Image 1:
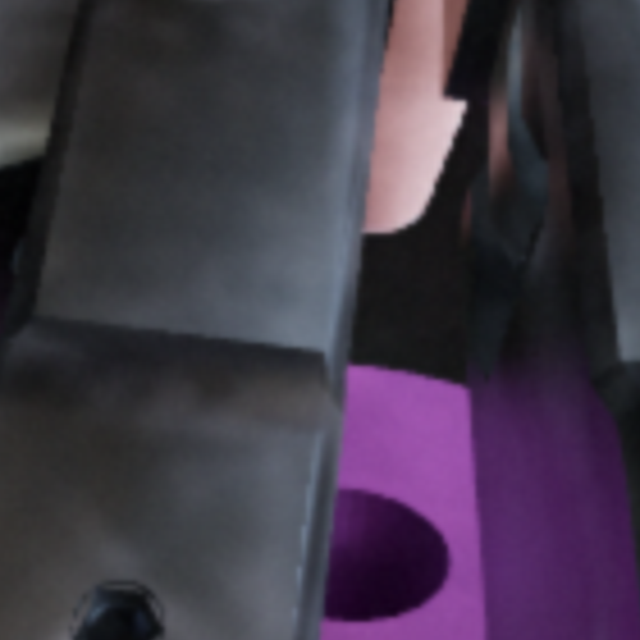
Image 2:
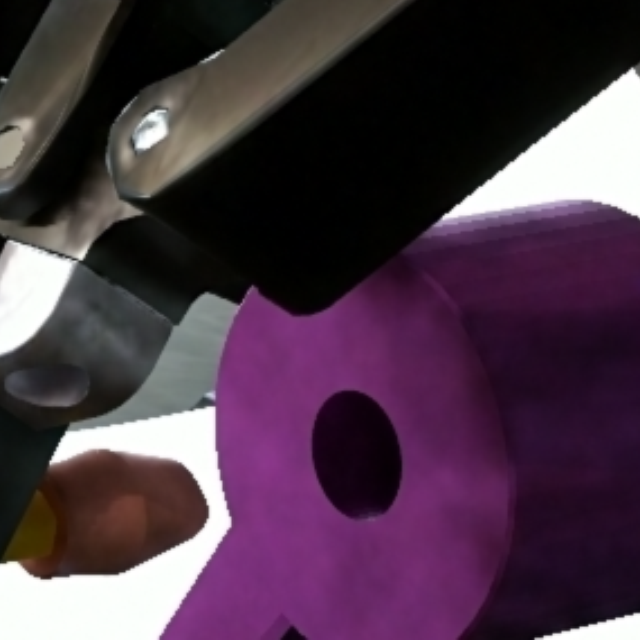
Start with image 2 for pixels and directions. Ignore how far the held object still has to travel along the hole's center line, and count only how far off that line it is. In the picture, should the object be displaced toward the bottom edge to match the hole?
No

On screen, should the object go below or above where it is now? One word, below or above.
above

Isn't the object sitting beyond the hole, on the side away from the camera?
No

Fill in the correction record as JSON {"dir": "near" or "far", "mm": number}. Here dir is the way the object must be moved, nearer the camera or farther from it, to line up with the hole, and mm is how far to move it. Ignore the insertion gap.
{"dir": "far", "mm": 1.4}

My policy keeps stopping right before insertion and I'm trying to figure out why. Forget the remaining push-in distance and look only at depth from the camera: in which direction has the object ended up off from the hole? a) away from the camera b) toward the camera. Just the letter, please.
b
